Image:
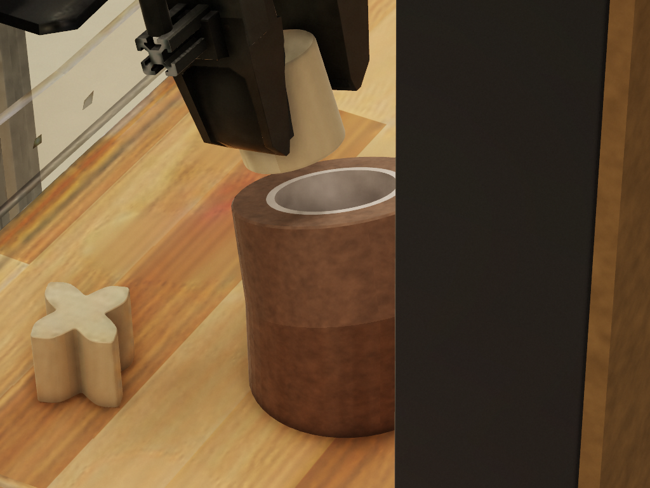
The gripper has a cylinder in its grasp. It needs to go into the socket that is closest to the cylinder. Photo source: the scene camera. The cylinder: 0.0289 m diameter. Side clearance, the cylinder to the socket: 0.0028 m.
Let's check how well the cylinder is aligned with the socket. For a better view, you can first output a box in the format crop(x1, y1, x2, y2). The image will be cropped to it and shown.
crop(140, 10, 490, 360)
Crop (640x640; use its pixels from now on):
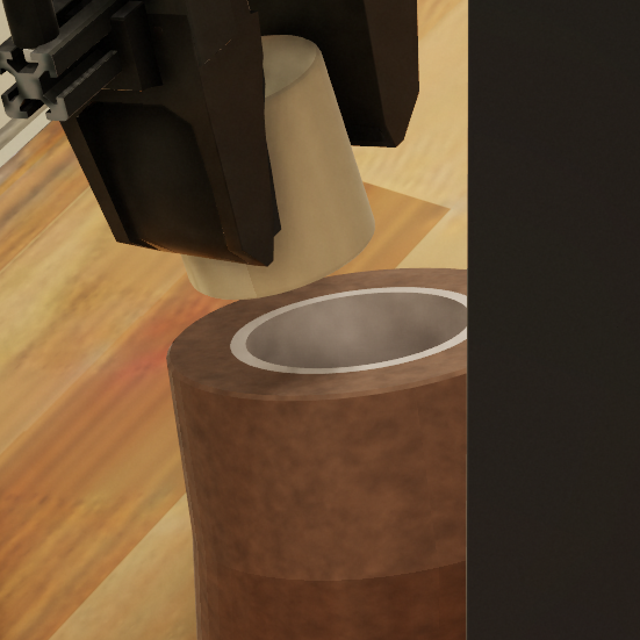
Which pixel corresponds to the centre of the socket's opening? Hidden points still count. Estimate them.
x=358, y=329
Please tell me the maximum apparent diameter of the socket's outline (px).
227
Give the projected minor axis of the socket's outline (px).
70
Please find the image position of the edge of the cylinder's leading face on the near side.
x=289, y=293
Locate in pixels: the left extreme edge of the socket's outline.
x=245, y=344
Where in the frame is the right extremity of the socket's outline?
x=470, y=314
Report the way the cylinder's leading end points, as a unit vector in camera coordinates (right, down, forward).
[0.28, 0.86, 0.42]
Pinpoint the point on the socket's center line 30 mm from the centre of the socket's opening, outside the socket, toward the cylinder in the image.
x=332, y=140
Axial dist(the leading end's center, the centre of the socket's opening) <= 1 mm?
no
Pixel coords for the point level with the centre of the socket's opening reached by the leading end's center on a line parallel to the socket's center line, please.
x=297, y=356
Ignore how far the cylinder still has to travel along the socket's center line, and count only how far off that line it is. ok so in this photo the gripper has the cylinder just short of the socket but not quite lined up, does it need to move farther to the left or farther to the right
farther to the right
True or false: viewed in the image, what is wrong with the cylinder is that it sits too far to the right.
False
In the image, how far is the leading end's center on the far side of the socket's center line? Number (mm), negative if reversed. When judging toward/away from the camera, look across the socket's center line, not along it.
-8.9
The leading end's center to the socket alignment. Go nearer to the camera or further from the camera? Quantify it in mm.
8.9 mm further
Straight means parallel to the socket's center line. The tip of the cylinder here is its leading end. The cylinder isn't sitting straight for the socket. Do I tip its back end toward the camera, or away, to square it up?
Away
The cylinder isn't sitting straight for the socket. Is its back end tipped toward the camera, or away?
Toward
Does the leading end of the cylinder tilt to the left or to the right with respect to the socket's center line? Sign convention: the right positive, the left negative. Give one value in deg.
9
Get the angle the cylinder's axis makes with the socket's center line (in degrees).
11
